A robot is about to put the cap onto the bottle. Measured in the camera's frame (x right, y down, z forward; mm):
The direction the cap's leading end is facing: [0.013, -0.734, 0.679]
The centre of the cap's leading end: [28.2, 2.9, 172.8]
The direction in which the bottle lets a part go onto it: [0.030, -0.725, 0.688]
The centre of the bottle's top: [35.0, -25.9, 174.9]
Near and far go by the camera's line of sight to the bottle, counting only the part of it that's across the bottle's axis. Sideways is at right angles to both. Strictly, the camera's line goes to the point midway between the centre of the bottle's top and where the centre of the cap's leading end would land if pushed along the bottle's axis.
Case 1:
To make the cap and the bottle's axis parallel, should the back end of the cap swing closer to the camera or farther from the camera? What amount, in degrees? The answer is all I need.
1° closer
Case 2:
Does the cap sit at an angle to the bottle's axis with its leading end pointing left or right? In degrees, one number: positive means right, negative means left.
-1
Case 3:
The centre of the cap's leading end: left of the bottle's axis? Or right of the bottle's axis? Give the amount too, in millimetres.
10.1 mm left
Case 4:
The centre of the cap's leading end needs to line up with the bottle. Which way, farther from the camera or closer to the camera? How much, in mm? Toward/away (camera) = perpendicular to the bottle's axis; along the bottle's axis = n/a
16.4 mm closer
